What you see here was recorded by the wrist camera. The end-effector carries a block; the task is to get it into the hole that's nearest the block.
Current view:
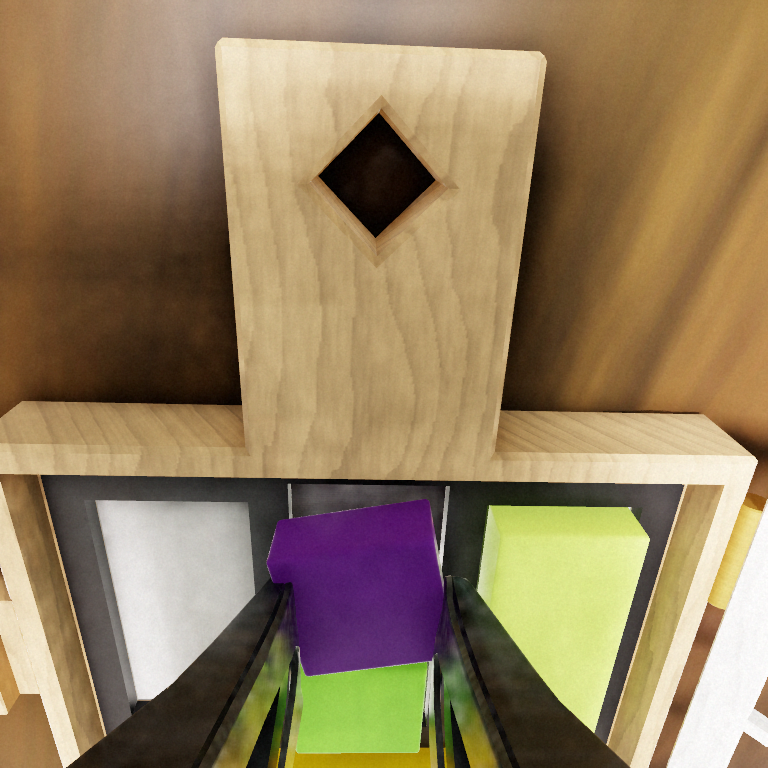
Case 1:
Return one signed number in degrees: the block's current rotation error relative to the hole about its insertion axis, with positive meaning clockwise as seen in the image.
-12
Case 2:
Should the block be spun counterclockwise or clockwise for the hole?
Clockwise
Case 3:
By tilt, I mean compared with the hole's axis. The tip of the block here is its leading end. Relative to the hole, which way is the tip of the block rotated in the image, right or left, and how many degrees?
Right, 2 degrees
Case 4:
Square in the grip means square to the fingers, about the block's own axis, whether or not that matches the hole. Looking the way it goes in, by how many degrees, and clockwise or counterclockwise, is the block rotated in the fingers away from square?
It's rotated 12° counterclockwise away from square.
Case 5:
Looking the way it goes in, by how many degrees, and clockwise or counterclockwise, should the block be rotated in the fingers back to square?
It should be rotated 12° clockwise back to square.
